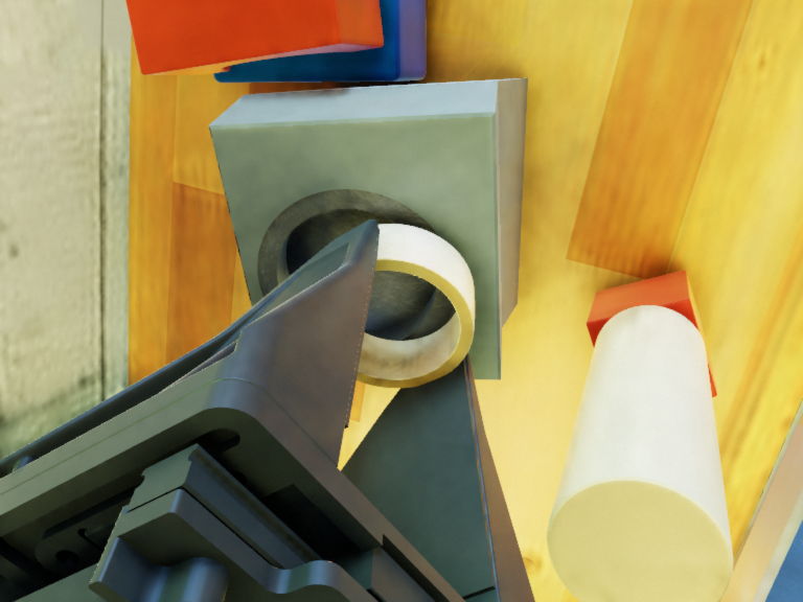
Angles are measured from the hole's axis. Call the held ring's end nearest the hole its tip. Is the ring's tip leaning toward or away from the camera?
It's leaning toward the camera.
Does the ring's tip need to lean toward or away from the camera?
It needs to lean away from the camera.
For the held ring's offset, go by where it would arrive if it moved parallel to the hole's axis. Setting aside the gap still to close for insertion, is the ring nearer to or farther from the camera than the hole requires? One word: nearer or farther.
nearer
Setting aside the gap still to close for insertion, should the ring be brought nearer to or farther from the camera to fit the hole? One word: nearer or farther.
farther
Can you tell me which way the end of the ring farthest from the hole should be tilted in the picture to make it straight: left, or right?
Left
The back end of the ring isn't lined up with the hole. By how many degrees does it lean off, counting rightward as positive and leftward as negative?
+4.3°
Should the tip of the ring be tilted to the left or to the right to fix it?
The tip should be tilted to the right.
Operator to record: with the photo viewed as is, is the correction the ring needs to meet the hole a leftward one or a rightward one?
Leftward
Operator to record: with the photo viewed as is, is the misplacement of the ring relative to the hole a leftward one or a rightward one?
Rightward
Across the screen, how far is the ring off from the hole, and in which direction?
10.3 mm to the right
